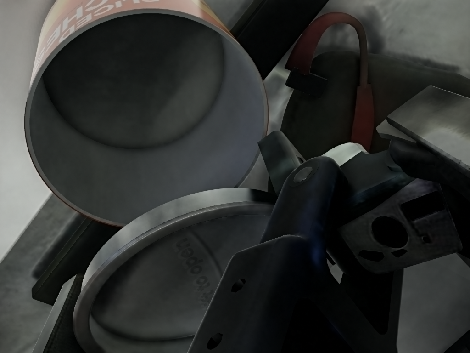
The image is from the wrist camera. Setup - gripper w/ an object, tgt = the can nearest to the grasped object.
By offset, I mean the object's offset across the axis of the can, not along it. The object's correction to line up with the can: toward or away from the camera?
Toward
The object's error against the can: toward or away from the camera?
Away
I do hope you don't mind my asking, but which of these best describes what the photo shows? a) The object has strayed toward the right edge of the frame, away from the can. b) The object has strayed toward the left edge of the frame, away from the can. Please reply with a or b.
a
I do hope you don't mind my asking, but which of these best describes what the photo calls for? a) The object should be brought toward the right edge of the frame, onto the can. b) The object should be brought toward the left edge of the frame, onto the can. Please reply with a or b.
b
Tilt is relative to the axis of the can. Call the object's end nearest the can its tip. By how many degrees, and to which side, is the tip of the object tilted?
4° to the left
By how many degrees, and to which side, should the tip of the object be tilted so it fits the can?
4° to the right
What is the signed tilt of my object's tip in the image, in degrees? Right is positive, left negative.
-4°
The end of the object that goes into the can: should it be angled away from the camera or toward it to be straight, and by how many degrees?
Away from the camera, 13°
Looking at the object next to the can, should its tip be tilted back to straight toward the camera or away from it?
Its tip should be tilted back away from the camera.
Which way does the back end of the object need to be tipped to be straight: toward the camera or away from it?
The back end needs to be tipped toward the camera.
